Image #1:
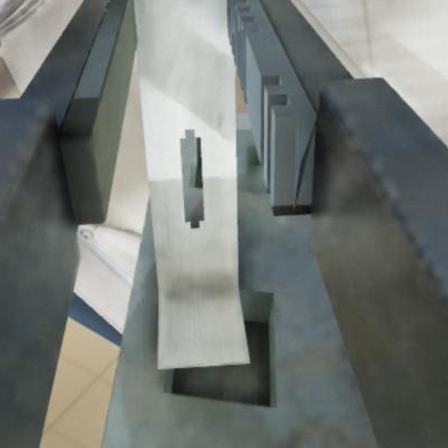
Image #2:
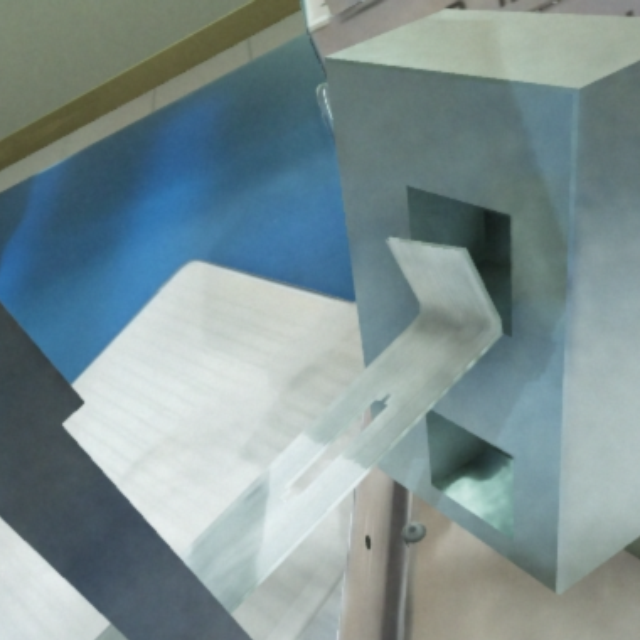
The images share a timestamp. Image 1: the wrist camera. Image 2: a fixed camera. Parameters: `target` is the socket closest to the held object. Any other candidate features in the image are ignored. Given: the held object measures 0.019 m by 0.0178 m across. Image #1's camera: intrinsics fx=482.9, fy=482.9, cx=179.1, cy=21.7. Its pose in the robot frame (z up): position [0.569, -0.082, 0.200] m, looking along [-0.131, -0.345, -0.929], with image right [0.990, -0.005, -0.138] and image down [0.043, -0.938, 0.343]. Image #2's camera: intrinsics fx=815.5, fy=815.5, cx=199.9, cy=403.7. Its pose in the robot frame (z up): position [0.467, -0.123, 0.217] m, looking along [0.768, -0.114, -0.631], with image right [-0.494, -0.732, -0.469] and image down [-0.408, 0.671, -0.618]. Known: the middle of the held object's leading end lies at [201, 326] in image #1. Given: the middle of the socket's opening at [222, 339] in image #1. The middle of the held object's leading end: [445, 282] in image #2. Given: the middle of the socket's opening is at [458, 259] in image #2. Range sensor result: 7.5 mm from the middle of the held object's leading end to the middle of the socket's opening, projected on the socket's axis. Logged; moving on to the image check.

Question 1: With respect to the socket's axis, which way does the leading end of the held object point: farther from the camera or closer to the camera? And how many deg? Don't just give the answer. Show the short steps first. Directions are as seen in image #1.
Leading end at [201, 326]
50 mm back along its center line: [190, 134]
If it were straight, that would be at [194, 201]
The difference has a component of 75.1 px farther from the camera
At about 4.91 px/mm, that's 75.1 / 4.91 = 15.3 mm
Its tail end leans asin(15.3 / 50) = 18° that way, so its leading end points closer to the camera
Answer: 18° closer
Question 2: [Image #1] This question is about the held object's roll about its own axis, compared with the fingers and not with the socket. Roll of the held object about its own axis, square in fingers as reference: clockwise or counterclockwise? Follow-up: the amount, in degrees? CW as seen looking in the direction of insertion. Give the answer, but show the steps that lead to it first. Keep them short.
Across its leading end, its midline runs from [158, 328] to [243, 323]
Square in the fingers, that would run from [158, 327] to [243, 324]
So it's rolled about 1° counterclockwise
Answer: 1° counterclockwise
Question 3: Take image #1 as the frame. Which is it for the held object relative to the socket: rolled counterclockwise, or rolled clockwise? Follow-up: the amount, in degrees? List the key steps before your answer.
Across its leading end, its midline runs from [158, 328] to [243, 323]
Matched to the socket, that would run from [159, 322] to [244, 329]
So it's rolled about 9° counterclockwise
Answer: 9° counterclockwise
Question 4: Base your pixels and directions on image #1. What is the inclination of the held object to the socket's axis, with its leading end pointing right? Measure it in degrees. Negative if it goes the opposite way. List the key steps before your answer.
Leading end at [201, 326]
50 mm back along its center line: [190, 134]
If it were straight, that would be at [194, 201]
The difference has a component of 5.5 px left
At about 5.77 px/mm, that's 5.5 / 5.77 = 1.0 mm
Its tail end leans asin(1.0 / 50) = 1° that way, so its leading end points right
Answer: 1
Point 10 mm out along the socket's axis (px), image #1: [222, 322]
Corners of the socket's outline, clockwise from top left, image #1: [176, 282], [273, 292], [276, 408], [163, 392]
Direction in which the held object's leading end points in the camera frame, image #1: [0.05, 0.94, 0.35]
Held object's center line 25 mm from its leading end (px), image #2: [345, 381]
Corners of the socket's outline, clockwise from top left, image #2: [406, 185], [510, 215], [511, 337], [415, 295]
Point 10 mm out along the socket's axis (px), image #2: [415, 282]
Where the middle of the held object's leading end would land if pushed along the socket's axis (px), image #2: [477, 265]
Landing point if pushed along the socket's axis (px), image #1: [201, 338]
